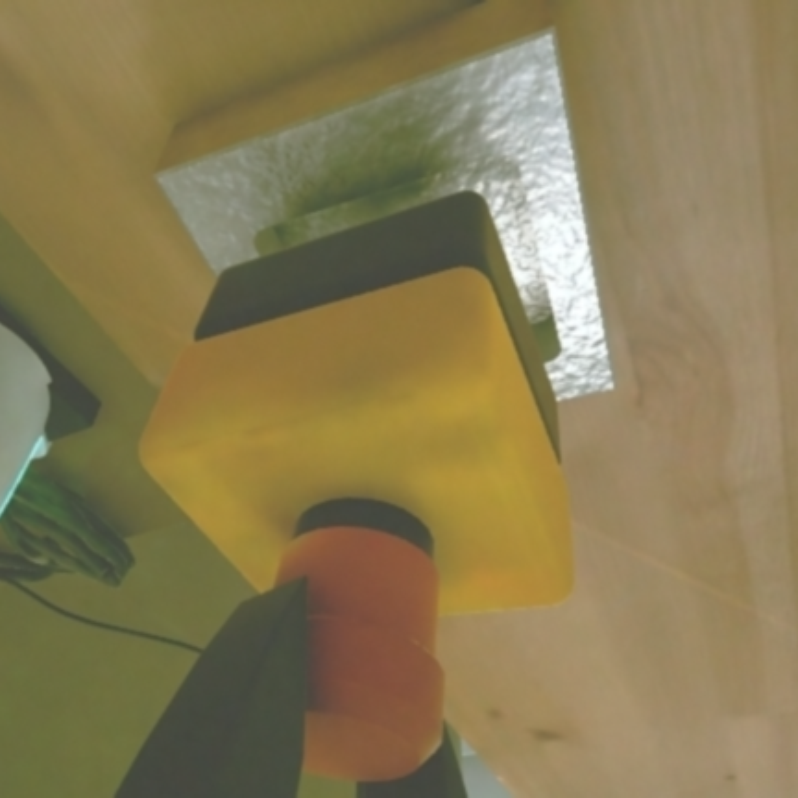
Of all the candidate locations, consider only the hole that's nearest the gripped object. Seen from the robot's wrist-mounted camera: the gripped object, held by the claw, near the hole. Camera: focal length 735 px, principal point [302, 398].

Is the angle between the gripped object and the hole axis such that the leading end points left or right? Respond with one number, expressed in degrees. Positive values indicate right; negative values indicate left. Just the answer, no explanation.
6

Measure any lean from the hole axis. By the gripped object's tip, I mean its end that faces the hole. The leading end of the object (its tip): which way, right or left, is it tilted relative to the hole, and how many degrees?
Right, 6°

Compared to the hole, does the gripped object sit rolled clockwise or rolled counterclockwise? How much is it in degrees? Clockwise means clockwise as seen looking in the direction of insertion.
counterclockwise, 4 deg

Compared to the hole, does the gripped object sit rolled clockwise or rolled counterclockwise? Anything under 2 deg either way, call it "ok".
counterclockwise

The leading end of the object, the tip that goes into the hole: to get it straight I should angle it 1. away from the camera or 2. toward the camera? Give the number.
2

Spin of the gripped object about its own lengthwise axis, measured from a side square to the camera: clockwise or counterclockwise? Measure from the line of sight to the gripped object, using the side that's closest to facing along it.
counterclockwise

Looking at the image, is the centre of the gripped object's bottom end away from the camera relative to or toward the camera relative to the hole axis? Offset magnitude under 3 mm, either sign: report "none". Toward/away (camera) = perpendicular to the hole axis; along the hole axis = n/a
toward

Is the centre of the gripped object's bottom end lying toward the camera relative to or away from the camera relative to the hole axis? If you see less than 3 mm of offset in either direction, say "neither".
toward
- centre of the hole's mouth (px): [414, 299]
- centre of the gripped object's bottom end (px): [392, 336]
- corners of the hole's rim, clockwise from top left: [247, 233], [514, 147], [564, 359], [342, 407]
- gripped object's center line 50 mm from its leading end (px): [369, 478]
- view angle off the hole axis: 39 deg
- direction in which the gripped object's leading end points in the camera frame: [0.19, -0.69, 0.69]
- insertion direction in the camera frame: [0.09, -0.72, 0.69]

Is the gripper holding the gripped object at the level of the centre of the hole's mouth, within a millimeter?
no
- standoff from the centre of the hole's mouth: 30.3 mm
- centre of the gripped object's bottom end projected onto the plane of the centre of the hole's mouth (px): [392, 268]
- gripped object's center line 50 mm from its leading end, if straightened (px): [391, 484]
